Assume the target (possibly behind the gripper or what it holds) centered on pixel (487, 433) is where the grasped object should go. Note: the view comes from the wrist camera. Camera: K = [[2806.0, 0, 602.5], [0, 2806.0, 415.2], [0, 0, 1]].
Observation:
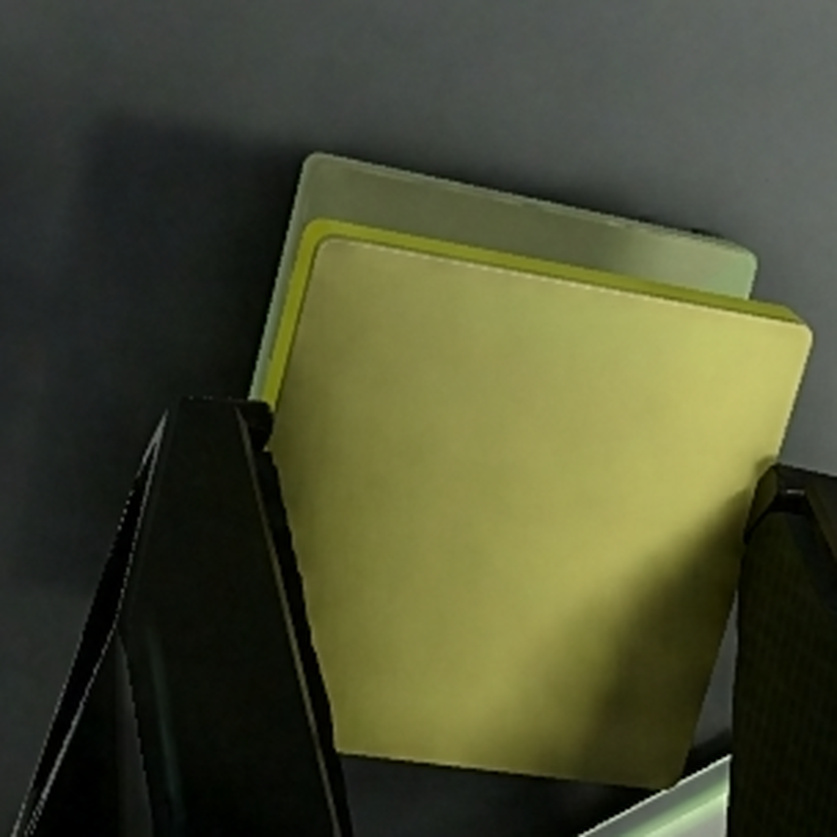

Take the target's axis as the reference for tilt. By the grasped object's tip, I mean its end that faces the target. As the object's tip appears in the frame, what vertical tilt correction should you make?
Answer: Tip tilted down
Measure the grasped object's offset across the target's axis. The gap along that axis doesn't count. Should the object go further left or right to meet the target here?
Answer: right
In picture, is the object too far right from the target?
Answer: No
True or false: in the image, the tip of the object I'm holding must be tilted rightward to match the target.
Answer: True
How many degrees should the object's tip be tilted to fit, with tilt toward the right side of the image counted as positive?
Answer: 1.6°
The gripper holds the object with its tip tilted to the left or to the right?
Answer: The tip is tilted to the left.
